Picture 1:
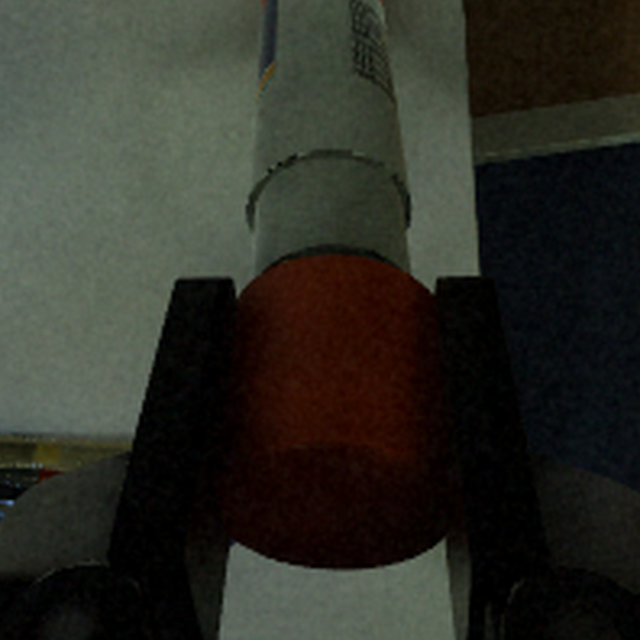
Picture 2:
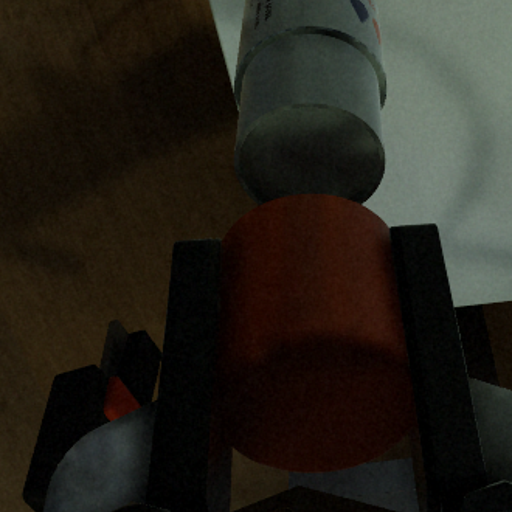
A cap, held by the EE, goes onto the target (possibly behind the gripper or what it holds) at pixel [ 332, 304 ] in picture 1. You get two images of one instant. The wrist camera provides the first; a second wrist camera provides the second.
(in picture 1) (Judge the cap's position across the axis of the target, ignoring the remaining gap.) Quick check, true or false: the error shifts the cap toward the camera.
True
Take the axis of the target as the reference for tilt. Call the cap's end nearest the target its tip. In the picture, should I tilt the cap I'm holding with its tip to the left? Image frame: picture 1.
Yes
